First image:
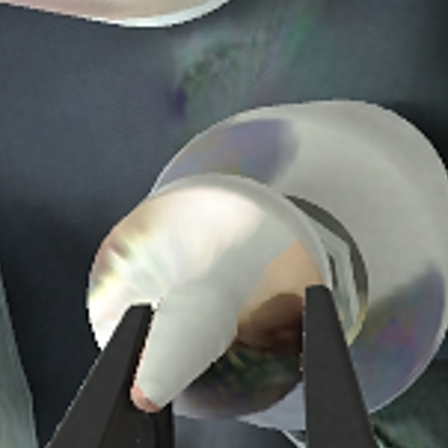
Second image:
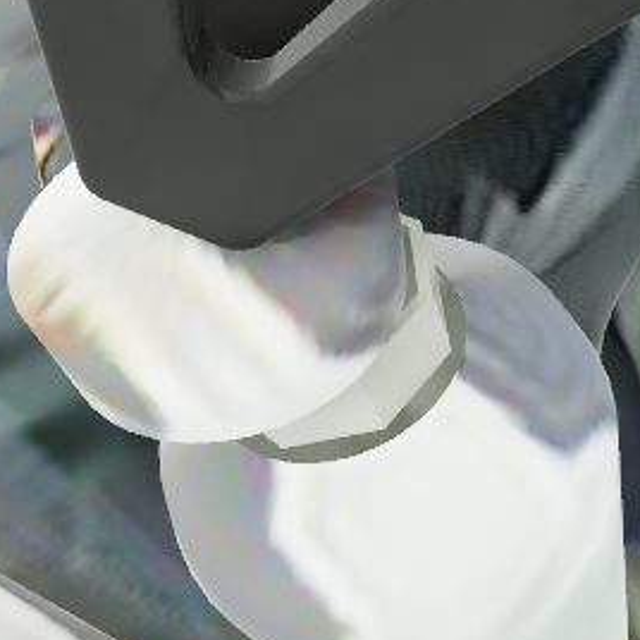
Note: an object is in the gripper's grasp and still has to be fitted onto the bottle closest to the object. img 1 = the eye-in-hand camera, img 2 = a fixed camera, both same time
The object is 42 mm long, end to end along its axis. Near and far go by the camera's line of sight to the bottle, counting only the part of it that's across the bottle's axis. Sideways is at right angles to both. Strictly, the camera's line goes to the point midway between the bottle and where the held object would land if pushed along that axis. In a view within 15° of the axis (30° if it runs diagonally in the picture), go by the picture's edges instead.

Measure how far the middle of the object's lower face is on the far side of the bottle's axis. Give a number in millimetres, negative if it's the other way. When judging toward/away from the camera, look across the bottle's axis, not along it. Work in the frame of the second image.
-2.5
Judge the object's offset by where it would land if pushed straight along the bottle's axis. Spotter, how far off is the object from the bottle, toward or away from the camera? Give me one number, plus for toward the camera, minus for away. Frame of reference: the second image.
+2.5 mm
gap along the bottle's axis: 5.8 mm
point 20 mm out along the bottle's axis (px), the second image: x=232, y=147
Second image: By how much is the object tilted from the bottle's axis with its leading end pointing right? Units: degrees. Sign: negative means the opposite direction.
-7
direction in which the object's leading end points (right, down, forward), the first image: [0.17, -0.21, 0.96]
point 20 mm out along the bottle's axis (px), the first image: x=239, y=330
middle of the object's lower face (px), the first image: x=221, y=280
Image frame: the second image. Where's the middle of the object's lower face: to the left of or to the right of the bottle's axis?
left
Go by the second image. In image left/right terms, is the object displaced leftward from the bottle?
Yes
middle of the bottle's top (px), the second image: x=302, y=285
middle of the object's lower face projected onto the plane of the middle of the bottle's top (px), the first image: x=229, y=273
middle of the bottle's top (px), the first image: x=263, y=301
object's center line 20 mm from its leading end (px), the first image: x=191, y=328
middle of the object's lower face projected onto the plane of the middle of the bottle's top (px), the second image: x=255, y=328
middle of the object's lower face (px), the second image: x=234, y=294
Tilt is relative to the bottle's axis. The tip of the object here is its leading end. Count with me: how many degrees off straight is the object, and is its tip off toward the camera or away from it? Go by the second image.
5 degrees, away from the camera.
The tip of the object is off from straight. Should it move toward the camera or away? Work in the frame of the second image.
toward
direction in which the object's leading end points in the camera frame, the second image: [0.18, 0.66, 0.73]
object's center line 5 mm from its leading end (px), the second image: x=221, y=261
